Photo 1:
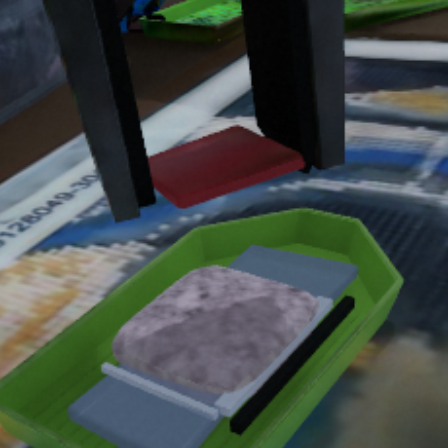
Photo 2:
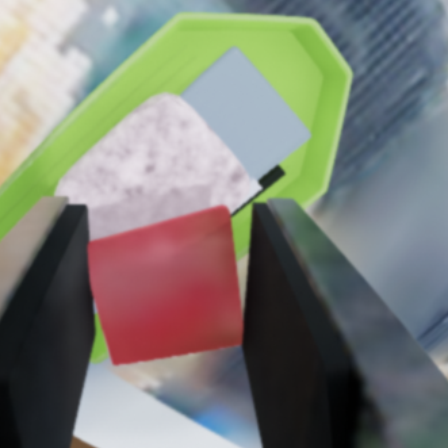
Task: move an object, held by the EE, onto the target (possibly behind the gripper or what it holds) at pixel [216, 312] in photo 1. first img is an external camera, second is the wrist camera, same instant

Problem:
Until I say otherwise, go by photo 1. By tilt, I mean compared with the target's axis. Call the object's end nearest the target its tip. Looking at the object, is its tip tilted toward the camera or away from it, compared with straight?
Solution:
toward

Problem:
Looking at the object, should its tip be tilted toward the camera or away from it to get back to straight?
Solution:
away

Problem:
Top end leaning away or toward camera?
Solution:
away

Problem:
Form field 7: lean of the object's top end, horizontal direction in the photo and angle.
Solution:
Left, 5°

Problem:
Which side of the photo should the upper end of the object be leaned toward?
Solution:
The right.

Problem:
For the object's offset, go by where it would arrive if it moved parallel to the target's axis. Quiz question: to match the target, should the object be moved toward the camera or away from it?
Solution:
Away from it

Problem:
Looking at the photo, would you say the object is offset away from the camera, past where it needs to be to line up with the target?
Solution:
No

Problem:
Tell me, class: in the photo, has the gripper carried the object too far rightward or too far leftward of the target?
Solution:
It has carried it too far rightward.
